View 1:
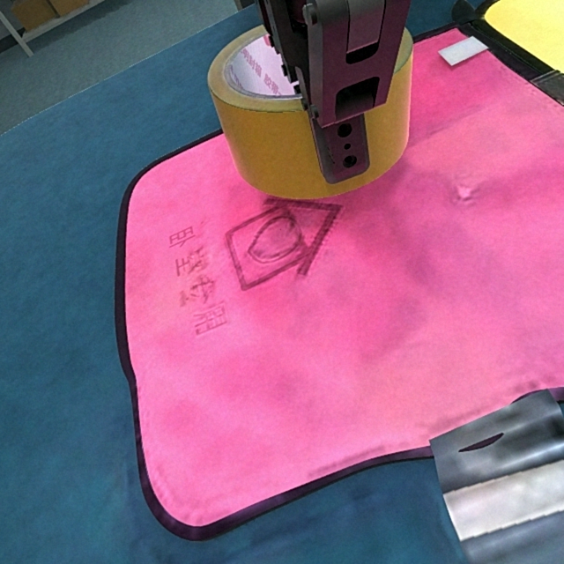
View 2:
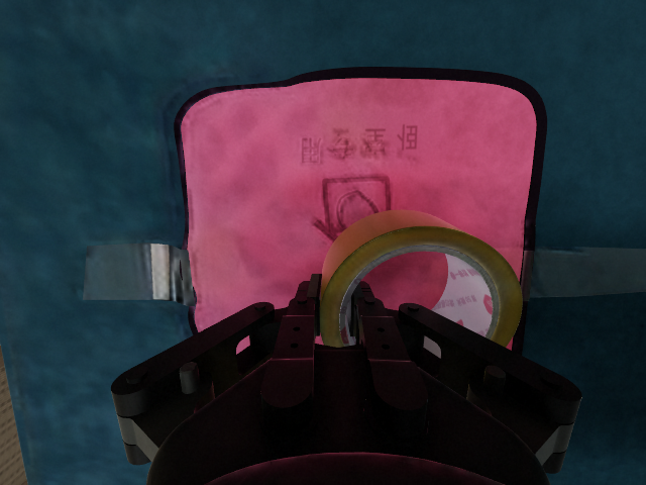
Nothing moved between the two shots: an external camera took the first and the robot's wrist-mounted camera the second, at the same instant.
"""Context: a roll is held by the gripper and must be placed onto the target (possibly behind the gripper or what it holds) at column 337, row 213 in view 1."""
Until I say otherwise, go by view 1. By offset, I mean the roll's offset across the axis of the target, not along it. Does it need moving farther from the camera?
No.
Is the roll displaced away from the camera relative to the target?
Yes
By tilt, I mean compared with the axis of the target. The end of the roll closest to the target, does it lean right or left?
It leans left.
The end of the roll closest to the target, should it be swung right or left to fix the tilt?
It should be swung right.
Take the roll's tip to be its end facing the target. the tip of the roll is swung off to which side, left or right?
left
